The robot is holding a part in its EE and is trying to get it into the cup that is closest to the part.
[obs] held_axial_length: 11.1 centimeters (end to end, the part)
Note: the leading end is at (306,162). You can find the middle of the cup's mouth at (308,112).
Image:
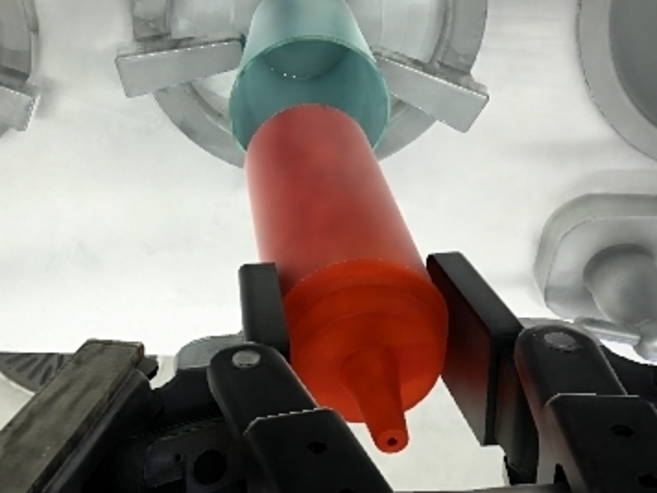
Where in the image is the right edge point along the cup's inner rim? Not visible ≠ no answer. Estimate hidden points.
(387,103)

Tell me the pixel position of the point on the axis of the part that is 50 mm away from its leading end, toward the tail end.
(334,252)

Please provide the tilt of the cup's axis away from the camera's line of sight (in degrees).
26°

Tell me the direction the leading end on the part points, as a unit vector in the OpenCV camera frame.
[-0.01, -0.50, 0.86]

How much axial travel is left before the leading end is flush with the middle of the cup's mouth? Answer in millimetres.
29 mm

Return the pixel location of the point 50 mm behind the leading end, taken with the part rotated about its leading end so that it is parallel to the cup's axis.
(316,269)

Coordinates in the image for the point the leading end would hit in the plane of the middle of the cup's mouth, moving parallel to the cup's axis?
(302,115)

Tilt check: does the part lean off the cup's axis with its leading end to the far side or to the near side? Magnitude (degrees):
far side, 5°

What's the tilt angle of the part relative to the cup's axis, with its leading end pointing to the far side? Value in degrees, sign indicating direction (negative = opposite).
5

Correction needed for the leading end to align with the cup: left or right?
right

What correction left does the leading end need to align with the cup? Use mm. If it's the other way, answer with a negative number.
-2

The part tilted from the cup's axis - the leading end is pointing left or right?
left
